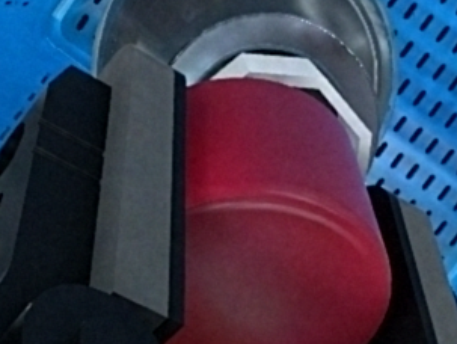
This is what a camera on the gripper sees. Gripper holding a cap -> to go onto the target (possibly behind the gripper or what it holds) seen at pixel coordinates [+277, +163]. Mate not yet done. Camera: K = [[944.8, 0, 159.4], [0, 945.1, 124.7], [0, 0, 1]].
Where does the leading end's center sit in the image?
(232, 182)
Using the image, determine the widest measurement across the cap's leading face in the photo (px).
248
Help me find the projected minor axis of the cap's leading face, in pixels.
195
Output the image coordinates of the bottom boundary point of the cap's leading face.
(227, 274)
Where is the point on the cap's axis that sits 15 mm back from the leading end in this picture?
(243, 269)
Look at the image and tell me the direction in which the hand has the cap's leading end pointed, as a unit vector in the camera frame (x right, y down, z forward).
[-0.01, -0.56, 0.83]
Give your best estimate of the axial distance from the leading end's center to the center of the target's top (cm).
0.69
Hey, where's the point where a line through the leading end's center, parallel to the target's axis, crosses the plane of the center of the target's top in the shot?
(230, 168)
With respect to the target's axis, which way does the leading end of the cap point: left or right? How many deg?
2 degrees left
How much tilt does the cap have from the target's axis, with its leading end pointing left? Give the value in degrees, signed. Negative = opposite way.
2
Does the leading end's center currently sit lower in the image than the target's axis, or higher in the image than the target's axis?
lower
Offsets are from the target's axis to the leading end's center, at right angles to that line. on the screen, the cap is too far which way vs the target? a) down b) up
a
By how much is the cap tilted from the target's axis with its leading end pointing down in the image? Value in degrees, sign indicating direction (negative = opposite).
-22
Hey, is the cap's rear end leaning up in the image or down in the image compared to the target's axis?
down
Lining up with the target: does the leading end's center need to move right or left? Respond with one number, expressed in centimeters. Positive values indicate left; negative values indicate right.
-0.60
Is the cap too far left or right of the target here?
left
